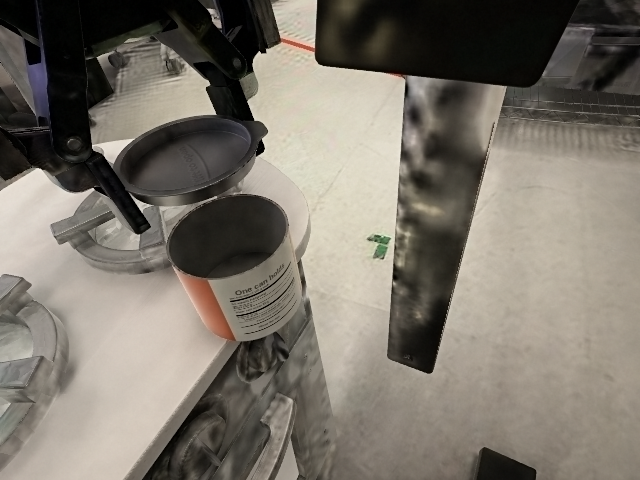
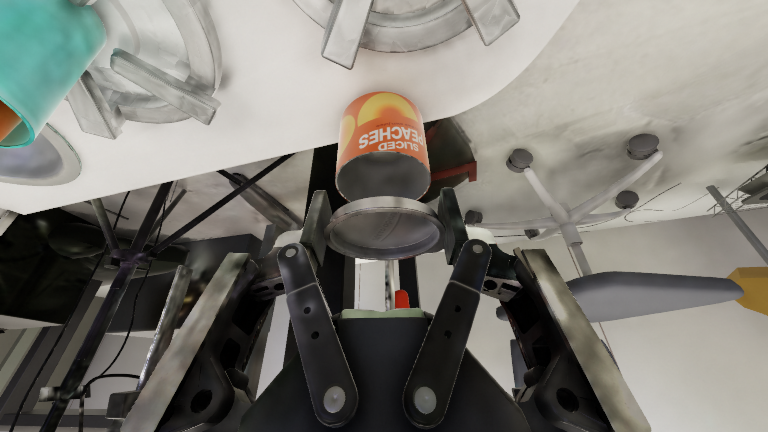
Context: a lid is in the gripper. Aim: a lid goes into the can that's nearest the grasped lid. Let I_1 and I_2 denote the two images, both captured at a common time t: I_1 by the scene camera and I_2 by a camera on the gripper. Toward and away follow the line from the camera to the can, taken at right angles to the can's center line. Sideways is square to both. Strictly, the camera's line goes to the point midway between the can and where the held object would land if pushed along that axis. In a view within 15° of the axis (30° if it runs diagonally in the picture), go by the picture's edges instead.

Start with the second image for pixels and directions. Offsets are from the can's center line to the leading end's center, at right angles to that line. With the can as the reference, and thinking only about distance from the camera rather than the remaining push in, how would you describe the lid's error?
Closer to the camera than the target

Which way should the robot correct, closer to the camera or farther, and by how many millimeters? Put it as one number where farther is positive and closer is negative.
+10.9 mm
